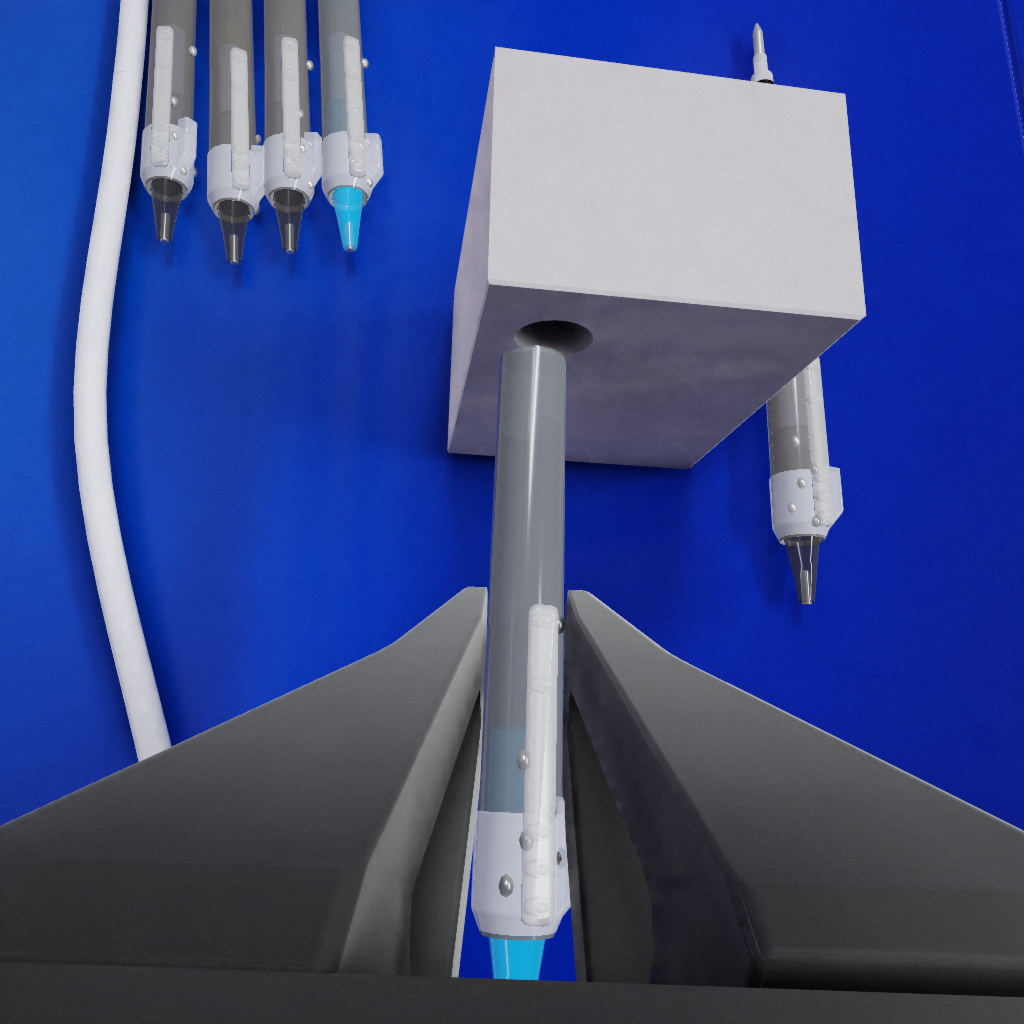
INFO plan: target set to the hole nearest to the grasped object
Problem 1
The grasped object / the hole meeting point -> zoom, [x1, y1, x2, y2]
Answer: [390, 230, 740, 580]
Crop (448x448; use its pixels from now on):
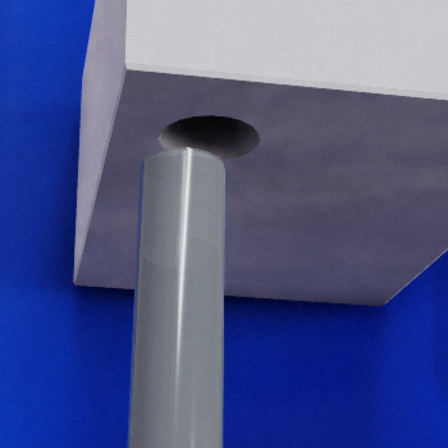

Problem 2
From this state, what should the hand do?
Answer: Swing the grasped object's tail end 3° away from the viewer, pivoting on its leading end. Shift the grasped object 3.1 mm to the right. Then push it straight in.
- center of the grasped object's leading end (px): [182, 168]
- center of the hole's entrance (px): [209, 139]
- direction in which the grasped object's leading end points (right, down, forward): [0.03, -0.95, 0.31]
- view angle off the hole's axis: 64°
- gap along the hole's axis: 3.4 mm
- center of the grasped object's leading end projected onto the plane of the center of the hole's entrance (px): [183, 141]
